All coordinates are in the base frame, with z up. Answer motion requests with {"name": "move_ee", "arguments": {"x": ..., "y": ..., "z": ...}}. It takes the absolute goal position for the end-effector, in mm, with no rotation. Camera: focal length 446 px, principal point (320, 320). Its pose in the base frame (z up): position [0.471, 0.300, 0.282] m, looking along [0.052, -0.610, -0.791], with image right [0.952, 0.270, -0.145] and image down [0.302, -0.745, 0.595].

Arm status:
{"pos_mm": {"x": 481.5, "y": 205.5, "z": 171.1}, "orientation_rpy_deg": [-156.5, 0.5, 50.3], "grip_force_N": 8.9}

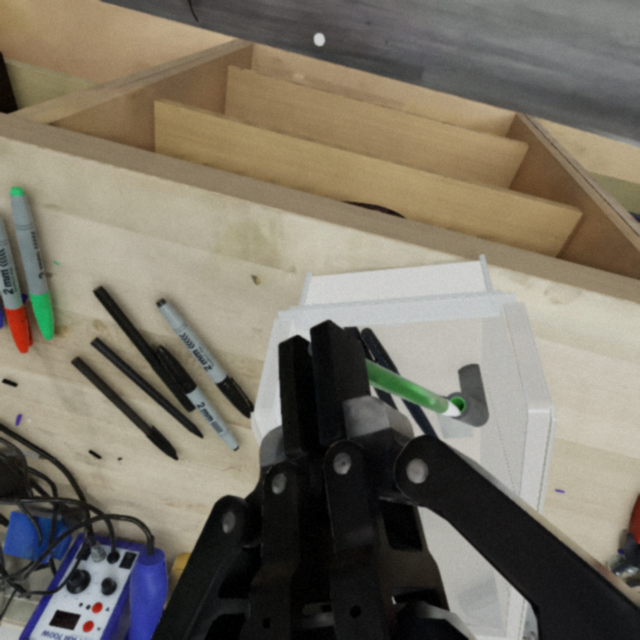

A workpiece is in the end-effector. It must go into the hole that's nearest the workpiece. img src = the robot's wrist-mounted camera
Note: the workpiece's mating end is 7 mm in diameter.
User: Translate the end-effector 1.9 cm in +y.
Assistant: {"name": "move_ee", "arguments": {"x": 481.5, "y": 224.5, "z": 171.1}}
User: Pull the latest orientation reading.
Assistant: [-156.5, 0.5, 50.3]
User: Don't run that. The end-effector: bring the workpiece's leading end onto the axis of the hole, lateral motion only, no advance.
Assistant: {"name": "move_ee", "arguments": {"x": 475.0, "y": 205.0, "z": 163.0}}
